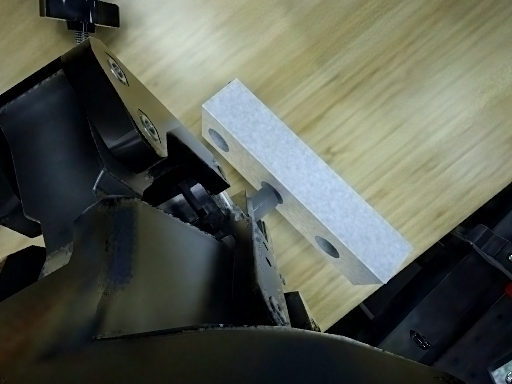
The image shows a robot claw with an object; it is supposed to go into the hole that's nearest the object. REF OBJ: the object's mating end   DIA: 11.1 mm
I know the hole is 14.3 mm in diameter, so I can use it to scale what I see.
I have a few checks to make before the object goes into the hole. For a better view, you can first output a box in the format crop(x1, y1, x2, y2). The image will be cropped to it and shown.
crop(220, 120, 320, 220)
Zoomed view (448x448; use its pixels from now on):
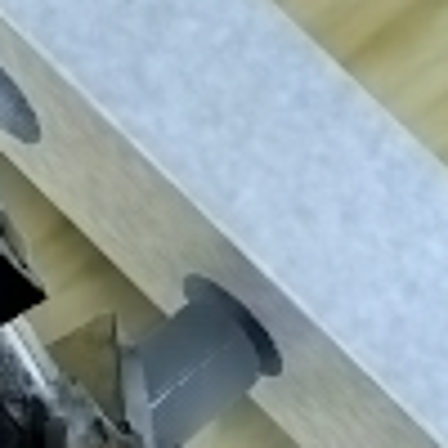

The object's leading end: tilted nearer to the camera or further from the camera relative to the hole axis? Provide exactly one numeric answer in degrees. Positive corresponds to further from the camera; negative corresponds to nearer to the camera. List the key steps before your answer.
If it were straight, the object would be seen about 71° from end-on
It's seen about 61° from end-on
Its rear end leans 71 - 61 = 10° nearer to the camera, so its leading end points further from the camera
So: 10

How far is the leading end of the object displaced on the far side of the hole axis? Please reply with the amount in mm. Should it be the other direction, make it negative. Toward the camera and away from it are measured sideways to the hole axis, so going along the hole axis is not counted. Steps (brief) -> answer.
Leading end at [223, 342], hole at [231, 326]
Gap along the axis ≈ 2.1 mm
Pushed straight in, it lands at [237, 328]
Its miss has a component of 1.8 px nearer to the camera
Scale that way ≈ 3.15 px/mm
Offset = 1.8 / 3.15 = 0.6 mm
So: -0.6

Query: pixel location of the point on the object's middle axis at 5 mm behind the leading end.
[190, 369]

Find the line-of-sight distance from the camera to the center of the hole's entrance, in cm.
16.8 cm
